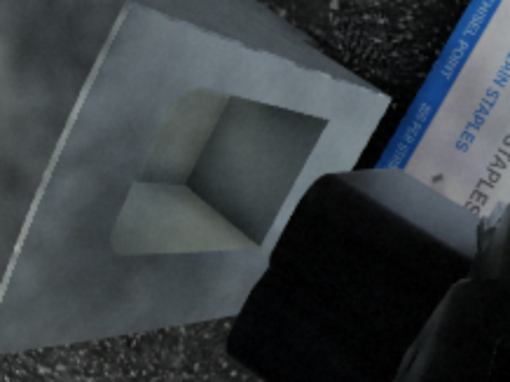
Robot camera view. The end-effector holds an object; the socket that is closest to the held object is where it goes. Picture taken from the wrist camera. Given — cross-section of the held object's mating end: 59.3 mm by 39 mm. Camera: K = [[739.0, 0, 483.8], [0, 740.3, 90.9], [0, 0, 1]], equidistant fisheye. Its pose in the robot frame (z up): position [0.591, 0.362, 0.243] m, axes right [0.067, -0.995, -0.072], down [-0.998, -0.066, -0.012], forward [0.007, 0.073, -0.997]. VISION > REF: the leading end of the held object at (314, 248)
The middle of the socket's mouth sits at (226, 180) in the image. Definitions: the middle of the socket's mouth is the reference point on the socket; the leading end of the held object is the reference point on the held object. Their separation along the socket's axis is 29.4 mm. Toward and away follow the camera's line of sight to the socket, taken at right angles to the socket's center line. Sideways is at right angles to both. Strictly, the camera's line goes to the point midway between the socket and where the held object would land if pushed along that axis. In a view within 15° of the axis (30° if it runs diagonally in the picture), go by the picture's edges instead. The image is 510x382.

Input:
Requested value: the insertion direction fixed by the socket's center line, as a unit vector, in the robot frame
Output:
[0.43, 0.87, -0.25]
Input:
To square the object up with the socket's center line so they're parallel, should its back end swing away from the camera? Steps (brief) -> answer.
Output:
Leading end at (314, 248)
20 mm back along its center line: (397, 302)
If it were straight, that would be at (391, 305)
The difference has a component of 4.5 px away from the camera
At about 1.33 px/mm, that's 4.5 / 1.33 = 3.4 mm
Its back end leans asin(3.4 / 20) = 10° that way, so its leading end points toward the camera
Final answer: No
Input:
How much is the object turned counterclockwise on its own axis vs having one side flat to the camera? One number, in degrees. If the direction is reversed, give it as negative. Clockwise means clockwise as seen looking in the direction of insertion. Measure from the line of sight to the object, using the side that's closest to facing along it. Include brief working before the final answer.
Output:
Across its leading end, its midline runs from (271, 325) to (360, 166)
Square to the camera, that would run from (263, 327) to (365, 169)
So it's rolled about 17° counterclockwise
Final answer: 17
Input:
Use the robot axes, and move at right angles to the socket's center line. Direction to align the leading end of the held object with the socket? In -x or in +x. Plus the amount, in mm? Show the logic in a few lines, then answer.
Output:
Move down in the image ≈ 0.1 mm, along [-0.80, 0.49, 0.33]
Move away from the camera ≈ 5.7 mm, along [-0.41, -0.06, -0.91]
x: 0.1 × -0.8 + 5.7 × -0.41 = -2.4 mm
Final answer: -x, 2.4 mm
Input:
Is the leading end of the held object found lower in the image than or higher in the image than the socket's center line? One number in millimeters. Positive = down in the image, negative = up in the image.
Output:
-0.1
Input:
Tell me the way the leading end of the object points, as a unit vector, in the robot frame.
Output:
[0.44, 0.90, -0.07]
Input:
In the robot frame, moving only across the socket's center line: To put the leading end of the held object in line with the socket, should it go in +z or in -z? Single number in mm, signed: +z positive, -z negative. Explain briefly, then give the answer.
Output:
Move down in the image ≈ 0.1 mm, along [-0.80, 0.49, 0.33]
Move away from the camera ≈ 5.7 mm, along [-0.41, -0.06, -0.91]
z: 0.1 × 0.33 + 5.7 × -0.91 = -5.2 mm
Final answer: -5.2
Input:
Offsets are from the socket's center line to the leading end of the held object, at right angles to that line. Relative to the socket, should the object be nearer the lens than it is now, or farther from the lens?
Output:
Farther
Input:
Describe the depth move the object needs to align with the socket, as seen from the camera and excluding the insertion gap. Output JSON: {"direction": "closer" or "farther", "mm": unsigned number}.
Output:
{"direction": "farther", "mm": 5.7}
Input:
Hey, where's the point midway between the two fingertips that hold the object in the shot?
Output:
(472, 349)
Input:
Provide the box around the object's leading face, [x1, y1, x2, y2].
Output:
[207, 164, 394, 360]
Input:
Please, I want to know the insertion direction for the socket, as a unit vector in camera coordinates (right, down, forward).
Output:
[-0.82, -0.48, 0.31]
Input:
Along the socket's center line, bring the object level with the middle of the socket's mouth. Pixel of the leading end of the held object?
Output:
(216, 171)
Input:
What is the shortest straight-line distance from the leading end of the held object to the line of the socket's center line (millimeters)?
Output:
5.7 mm
